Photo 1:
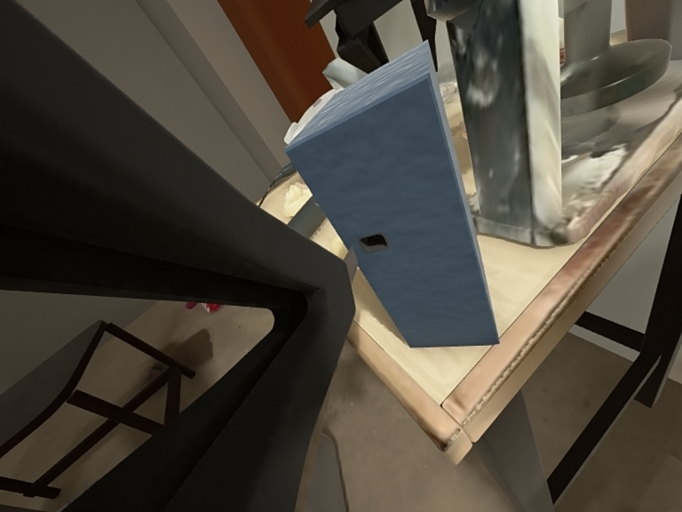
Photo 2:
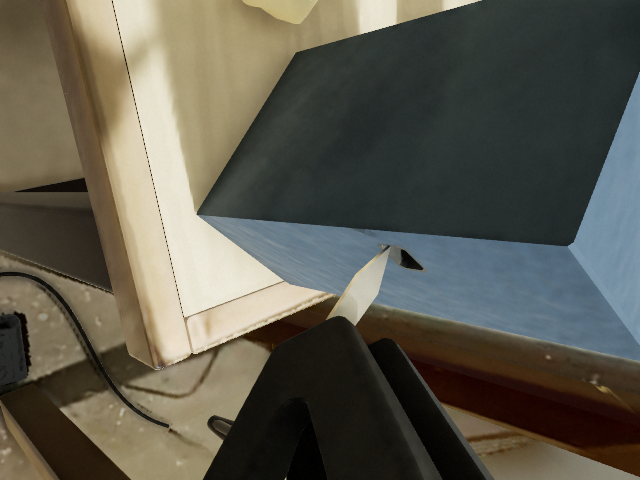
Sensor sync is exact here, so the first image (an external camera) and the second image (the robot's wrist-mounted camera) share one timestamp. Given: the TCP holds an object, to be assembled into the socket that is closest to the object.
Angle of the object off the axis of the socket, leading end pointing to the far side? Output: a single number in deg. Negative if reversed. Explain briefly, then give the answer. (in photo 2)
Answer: Leading end at (389, 245)
10 mm back along its center line: (359, 292)
If it were straight, that would be at (365, 295)
The difference has a component of 0.4 px to the far side
At about 1.46 px/mm, that's 0.4 / 1.46 = 0.3 mm
Its back end leans asin(0.3 / 10) = 2° that way, so its leading end points to the near side
Answer: -2
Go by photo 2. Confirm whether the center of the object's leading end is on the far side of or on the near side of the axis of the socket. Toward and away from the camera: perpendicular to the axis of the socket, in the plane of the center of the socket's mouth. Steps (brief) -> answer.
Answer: Photo 2: leading end at (389, 245), socket at (402, 258)
Photo 1: leading end at (353, 244), socket at (373, 243)
Let g be the gap along the axis, d the offset away from photo 2's camera, and s the offset to the right in photo 2
s ≈ -3.0 mm
In photo 2 it looks -1.0 mm out along the axis: 0.94 g + 0.33 d = -1.0
In photo 1 it looks -6.3 mm across the axis (right is positive): 0.97 d + 0.24 s = -6.3
Solving: g = 1.0 mm, d = -5.8 mm
Answer: near side
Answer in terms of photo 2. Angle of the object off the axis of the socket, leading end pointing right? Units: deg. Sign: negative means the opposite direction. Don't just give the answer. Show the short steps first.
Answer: Leading end at (389, 245)
10 mm back along its center line: (359, 292)
If it were straight, that would be at (365, 295)
The difference has a component of 6.6 px left
At about 5.85 px/mm, that's 6.6 / 5.85 = 1.1 mm
Its back end leans asin(1.1 / 10) = 6° that way, so its leading end points right
Answer: 6
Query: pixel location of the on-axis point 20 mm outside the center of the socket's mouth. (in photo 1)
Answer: (363, 292)
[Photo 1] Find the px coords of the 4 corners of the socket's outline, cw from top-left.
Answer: (358, 239), (381, 233), (388, 247), (366, 252)
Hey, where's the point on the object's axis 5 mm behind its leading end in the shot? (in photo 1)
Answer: (350, 256)
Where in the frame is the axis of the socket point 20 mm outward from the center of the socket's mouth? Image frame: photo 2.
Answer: (355, 355)
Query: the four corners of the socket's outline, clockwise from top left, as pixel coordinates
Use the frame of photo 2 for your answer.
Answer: (378, 245), (402, 248), (426, 270), (402, 267)
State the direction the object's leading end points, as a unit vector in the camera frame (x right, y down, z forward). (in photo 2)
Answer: [0.55, -0.80, 0.25]
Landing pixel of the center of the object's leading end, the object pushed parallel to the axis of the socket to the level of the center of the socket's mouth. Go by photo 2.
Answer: (392, 241)
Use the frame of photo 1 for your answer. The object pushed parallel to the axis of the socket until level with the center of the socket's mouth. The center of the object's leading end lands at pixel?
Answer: (353, 243)
